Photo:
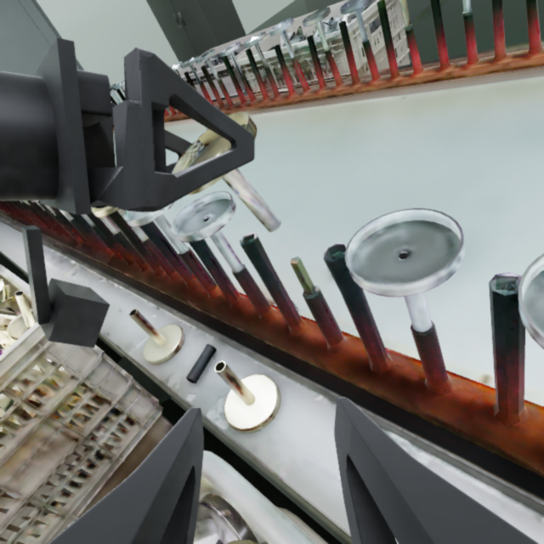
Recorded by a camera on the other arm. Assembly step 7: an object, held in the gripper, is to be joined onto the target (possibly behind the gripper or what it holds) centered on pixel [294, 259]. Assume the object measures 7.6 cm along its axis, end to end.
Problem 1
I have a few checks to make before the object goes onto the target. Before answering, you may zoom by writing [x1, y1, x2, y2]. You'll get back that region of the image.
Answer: [230, 190, 330, 290]
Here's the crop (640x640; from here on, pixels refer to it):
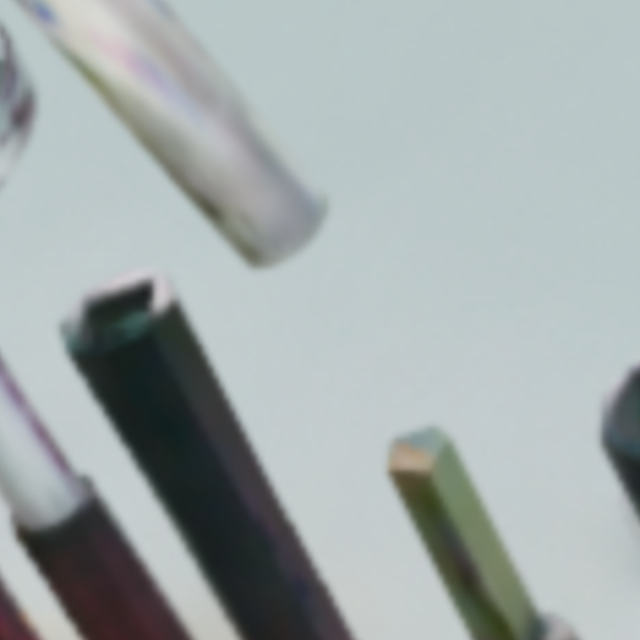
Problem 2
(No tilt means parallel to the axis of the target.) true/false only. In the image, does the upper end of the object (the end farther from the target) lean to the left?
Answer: true
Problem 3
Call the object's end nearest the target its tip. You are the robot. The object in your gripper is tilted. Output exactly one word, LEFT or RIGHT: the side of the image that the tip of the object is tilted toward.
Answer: RIGHT
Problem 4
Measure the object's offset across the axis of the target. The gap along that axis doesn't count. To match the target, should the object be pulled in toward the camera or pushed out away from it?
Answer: Pulled in
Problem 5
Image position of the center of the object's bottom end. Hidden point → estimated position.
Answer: (284, 228)
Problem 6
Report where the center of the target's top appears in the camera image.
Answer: (414, 447)
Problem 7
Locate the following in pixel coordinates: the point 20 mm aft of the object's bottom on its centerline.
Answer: (185, 111)
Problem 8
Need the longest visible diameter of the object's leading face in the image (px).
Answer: 105
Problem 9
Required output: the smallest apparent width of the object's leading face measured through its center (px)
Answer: 54
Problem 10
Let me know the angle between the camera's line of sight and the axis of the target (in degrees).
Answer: 53
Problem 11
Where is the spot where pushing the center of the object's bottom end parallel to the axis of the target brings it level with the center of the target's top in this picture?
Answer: (395, 440)
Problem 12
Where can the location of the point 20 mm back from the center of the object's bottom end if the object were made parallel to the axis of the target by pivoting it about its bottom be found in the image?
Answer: (214, 92)
